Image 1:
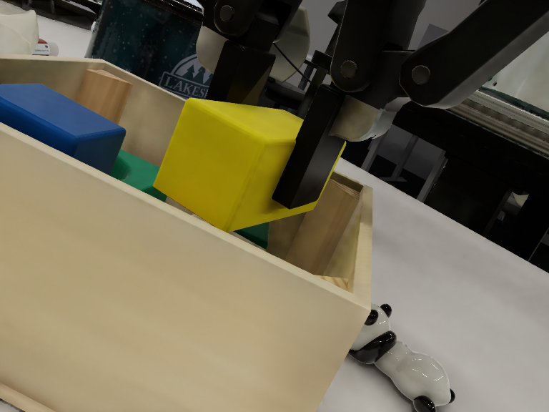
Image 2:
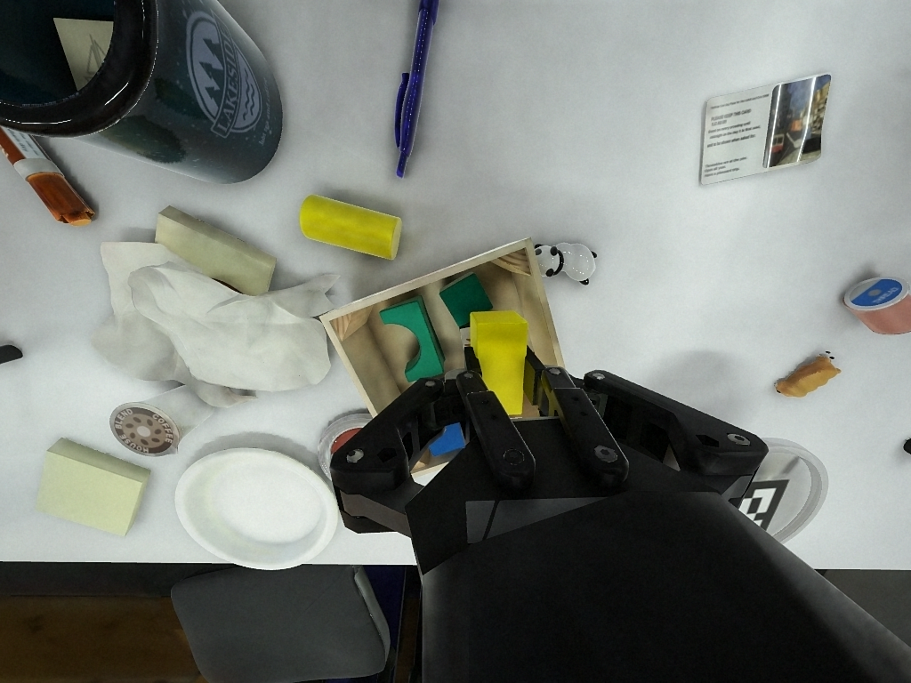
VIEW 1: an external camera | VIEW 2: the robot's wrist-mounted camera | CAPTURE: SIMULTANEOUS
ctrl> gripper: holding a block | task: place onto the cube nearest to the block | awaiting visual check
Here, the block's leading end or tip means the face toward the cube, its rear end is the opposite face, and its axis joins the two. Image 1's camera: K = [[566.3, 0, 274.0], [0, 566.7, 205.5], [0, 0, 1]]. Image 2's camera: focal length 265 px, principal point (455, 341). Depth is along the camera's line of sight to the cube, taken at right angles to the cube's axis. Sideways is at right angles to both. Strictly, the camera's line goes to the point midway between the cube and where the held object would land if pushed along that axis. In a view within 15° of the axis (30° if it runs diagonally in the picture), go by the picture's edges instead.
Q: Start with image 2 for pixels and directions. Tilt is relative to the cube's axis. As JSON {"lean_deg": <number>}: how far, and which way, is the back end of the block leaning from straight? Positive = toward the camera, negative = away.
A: {"lean_deg": -1.9}
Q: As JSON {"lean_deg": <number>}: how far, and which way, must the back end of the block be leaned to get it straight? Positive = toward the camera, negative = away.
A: {"lean_deg": 1.9}
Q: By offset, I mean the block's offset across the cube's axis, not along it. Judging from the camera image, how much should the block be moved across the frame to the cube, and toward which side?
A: 2.5 mm toward the left
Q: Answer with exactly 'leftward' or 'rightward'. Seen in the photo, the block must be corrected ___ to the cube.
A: leftward
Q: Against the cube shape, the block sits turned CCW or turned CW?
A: CW
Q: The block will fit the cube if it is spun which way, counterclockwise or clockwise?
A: counterclockwise
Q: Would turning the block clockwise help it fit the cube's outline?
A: No.
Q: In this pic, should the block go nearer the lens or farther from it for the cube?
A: Nearer
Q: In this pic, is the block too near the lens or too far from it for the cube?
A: Too far
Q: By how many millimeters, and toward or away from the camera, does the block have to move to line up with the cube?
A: 2.7 mm toward the camera.
